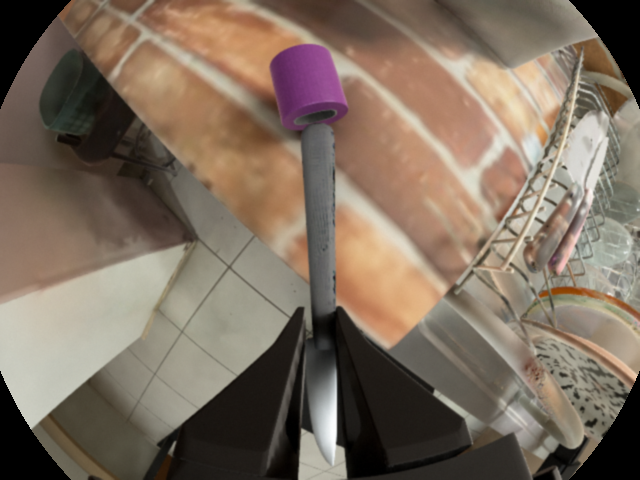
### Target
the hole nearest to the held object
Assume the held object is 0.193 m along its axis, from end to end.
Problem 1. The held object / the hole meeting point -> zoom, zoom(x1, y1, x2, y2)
zoom(240, 100, 390, 250)
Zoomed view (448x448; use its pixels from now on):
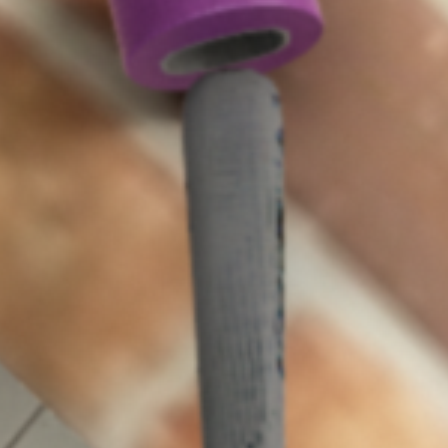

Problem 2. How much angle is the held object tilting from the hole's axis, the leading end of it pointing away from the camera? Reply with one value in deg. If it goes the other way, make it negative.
+8

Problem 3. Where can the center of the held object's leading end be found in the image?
(230, 74)

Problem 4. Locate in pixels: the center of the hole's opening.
(225, 51)

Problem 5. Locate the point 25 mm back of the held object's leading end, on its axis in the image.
(235, 225)

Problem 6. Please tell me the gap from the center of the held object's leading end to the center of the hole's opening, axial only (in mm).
4.1

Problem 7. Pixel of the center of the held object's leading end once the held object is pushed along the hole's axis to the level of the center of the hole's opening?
(224, 51)

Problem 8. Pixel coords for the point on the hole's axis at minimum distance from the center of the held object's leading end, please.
(231, 74)

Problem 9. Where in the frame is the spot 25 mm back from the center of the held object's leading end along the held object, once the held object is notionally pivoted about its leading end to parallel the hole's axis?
(269, 225)
